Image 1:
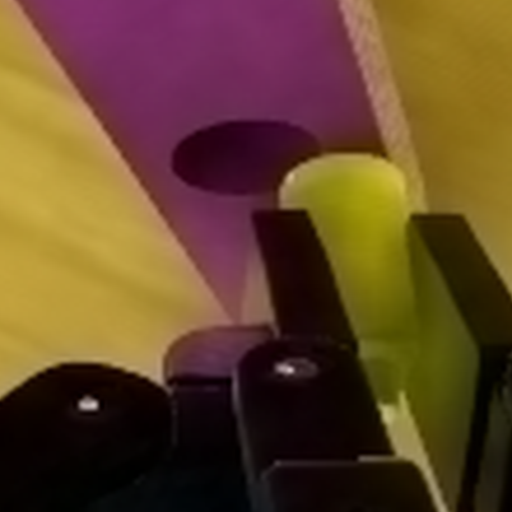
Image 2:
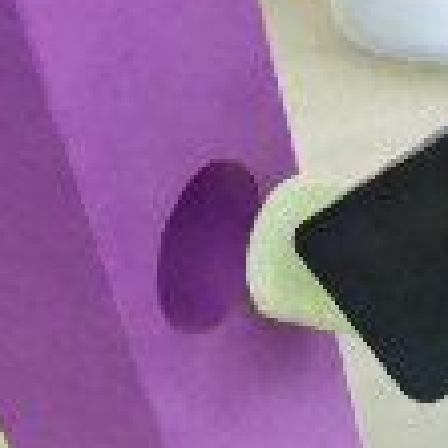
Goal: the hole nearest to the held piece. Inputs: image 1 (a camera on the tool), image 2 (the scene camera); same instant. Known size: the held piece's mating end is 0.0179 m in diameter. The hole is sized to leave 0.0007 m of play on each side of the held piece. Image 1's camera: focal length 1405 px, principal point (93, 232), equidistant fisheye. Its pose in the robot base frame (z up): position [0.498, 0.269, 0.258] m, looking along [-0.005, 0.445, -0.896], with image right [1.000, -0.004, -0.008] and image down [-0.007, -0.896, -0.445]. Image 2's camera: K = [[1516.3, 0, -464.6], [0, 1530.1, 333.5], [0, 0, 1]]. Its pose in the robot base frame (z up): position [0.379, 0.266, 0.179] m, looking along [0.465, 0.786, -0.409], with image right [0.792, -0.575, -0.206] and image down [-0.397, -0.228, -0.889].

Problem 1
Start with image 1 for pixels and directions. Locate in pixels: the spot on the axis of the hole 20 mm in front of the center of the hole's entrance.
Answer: (255, 306)

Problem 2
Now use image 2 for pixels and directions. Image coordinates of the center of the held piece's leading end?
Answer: (287, 247)

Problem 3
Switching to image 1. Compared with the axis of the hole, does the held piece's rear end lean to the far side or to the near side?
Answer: near side

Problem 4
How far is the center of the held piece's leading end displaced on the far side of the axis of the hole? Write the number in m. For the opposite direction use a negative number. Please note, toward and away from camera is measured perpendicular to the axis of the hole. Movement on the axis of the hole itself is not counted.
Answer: 0.0068

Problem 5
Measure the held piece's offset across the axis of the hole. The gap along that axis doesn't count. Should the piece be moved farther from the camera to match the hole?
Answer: No

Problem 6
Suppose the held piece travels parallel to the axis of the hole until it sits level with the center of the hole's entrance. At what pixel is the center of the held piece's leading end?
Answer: (341, 177)

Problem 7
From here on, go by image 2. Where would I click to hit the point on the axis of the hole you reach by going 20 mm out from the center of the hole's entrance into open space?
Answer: (401, 286)

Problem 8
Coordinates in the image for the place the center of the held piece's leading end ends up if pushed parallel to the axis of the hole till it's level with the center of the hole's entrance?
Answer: (277, 245)

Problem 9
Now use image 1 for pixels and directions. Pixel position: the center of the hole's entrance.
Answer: (247, 159)

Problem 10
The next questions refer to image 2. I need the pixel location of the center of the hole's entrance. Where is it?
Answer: (211, 247)

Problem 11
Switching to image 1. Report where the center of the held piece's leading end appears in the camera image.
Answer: (341, 185)
